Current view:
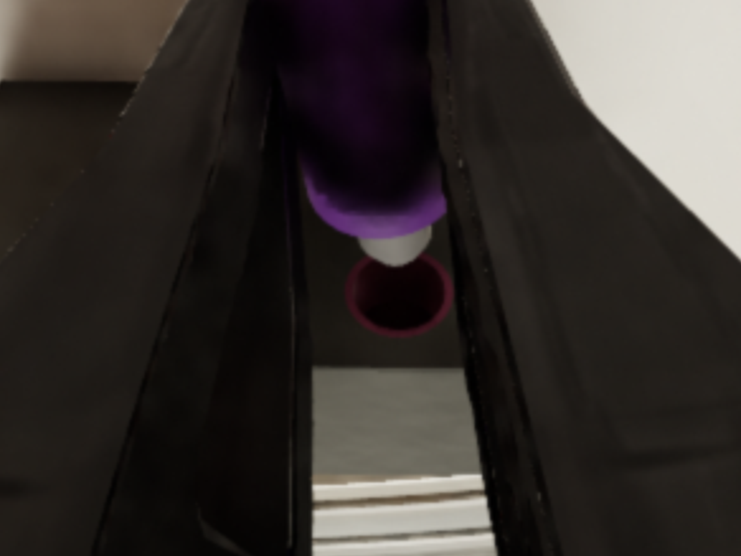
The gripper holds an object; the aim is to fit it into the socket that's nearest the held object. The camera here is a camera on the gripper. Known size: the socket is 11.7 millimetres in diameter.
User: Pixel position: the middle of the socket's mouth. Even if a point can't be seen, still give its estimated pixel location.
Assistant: [399, 291]
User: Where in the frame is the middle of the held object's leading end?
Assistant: [397, 245]
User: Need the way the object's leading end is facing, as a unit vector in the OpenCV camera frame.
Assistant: [0.08, 0.72, 0.69]
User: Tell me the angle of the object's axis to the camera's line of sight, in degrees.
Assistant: 35.3
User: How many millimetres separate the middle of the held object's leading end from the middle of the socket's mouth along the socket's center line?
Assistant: 6 mm
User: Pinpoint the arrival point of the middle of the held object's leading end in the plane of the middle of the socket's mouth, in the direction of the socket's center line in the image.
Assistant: [396, 273]
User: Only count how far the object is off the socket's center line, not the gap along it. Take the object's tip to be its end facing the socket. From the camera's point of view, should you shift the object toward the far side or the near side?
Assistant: The near side
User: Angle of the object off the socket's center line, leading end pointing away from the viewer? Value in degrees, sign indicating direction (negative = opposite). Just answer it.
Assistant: 1.3
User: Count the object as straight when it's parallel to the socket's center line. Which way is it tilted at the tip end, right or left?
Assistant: right
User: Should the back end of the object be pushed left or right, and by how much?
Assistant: Right, 6.5°
